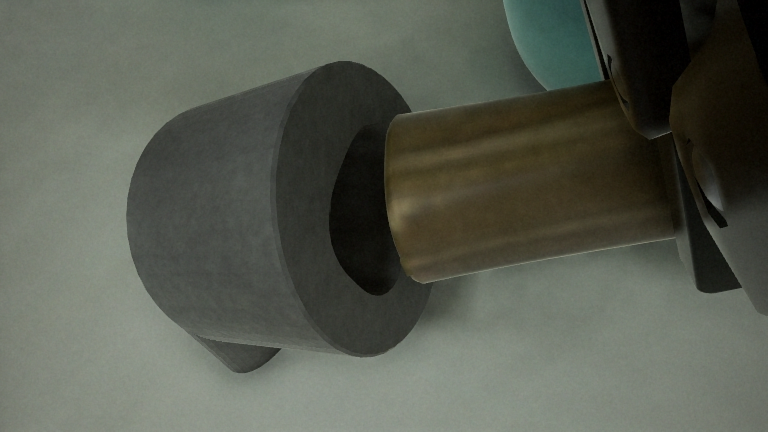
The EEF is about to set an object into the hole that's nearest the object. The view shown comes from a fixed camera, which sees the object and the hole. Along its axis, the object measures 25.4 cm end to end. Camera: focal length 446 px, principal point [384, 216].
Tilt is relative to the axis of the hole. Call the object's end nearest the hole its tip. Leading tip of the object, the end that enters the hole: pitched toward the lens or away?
Toward the lens

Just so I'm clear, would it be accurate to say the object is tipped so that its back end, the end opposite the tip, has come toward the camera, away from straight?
No

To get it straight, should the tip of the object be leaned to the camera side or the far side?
Lean it 17.6° to the far side.

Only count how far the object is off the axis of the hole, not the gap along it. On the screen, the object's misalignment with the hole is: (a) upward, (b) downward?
(a) upward

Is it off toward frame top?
Yes

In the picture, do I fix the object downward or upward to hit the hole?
Fix it downward in the picture.

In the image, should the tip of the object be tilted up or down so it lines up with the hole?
up

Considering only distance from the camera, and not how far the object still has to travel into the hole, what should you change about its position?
Move it farther from the camera

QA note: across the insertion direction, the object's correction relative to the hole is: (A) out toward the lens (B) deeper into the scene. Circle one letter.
B

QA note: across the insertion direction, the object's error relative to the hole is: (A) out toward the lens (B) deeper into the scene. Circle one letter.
A
